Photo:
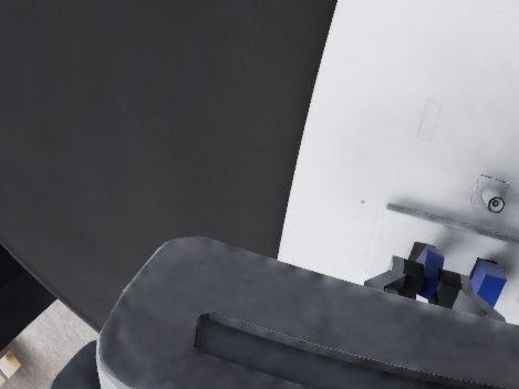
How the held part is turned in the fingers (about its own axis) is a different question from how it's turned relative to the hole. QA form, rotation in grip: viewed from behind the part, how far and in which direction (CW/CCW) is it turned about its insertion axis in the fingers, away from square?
13° CW
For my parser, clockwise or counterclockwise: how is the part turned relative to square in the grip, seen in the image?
clockwise
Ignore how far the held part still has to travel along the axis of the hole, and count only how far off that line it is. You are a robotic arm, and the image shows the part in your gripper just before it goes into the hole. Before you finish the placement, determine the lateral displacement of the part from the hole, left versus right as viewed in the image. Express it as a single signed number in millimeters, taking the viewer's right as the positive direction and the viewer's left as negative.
+2.6 mm
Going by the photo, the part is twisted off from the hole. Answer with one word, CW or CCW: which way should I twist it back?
CCW
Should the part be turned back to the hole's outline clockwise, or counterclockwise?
counterclockwise
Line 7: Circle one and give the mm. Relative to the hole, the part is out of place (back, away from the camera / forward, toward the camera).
Forward, toward the camera, 4.8 mm
